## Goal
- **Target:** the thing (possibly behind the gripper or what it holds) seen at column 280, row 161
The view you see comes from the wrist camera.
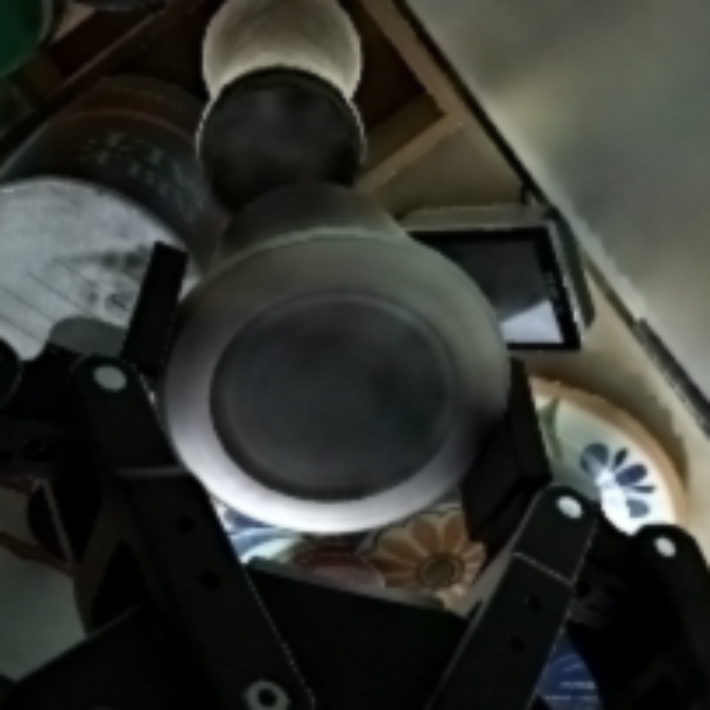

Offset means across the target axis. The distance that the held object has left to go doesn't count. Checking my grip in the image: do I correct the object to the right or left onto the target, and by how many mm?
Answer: Left, 7 mm

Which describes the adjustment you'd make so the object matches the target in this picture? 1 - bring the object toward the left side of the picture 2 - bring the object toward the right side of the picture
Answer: 1

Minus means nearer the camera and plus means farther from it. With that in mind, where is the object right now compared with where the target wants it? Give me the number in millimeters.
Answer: +19 mm

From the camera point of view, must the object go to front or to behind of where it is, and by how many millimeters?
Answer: To front, 19 mm

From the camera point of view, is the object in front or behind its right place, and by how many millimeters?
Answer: Behind, 19 mm

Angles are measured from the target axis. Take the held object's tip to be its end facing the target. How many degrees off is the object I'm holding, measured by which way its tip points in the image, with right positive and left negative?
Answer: -2°

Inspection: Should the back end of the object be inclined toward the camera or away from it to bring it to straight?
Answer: The back end should be inclined 2° away from the camera.

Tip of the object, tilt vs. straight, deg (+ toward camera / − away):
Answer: -2°
